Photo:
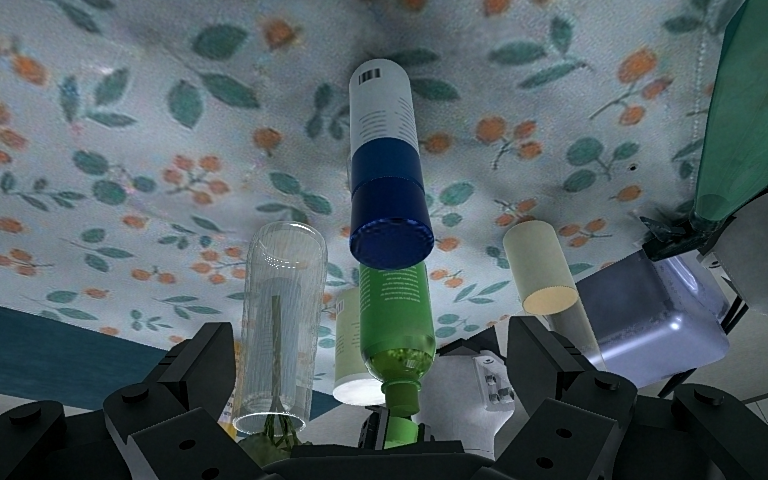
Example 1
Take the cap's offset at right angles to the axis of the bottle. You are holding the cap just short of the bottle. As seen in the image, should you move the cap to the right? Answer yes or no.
Yes
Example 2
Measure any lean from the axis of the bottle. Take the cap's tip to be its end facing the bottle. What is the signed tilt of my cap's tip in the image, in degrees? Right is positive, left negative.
13°
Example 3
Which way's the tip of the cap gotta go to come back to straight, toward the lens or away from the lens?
Toward
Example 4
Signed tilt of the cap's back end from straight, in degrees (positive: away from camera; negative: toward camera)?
-3°
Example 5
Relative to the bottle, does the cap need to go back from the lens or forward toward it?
Forward toward the lens, 5.4 mm.
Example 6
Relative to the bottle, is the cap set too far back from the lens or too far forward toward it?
Too far back from the lens, 5.4 mm.
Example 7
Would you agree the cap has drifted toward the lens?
No
